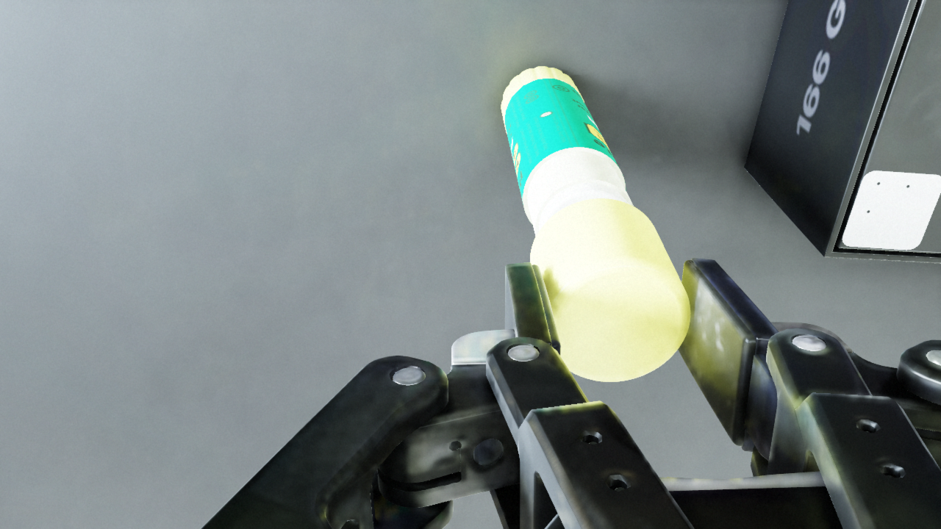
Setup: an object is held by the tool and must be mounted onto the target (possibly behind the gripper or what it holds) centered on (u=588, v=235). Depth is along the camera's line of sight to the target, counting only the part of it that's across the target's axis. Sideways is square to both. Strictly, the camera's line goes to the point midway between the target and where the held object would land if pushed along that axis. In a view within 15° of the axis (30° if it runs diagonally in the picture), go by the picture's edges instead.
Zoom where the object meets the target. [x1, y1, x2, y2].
[430, 110, 710, 390]
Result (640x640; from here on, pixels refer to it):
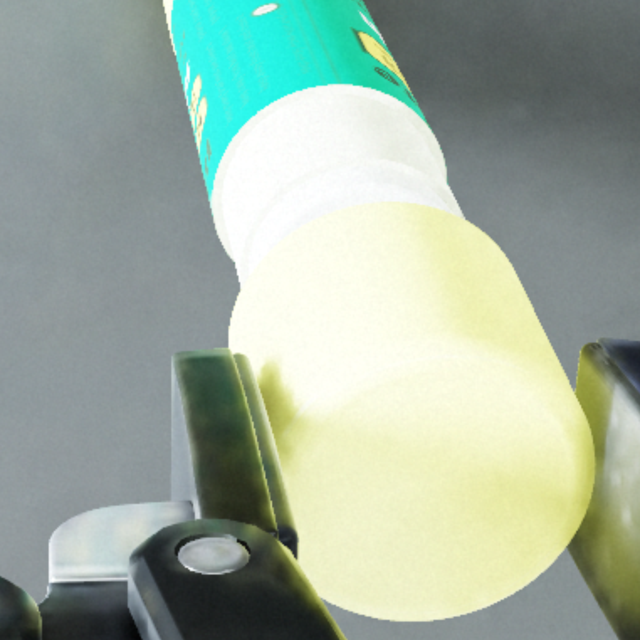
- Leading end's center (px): (376, 335)
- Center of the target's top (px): (363, 285)
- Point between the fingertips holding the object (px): (405, 437)
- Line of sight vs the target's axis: 29°
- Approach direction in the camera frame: [-0.04, -0.48, 0.87]
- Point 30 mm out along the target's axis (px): (413, 421)
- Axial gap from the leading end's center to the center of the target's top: 19 mm
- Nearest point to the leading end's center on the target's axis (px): (394, 368)
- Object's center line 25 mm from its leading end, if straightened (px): (424, 465)

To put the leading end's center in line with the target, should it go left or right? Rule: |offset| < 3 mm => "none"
none

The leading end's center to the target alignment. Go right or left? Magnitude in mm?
Right, 1 mm

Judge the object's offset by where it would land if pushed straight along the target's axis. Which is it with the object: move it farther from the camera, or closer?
Move it farther from the camera, 4 mm.

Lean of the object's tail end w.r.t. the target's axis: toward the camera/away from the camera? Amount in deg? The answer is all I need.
Away, 1°
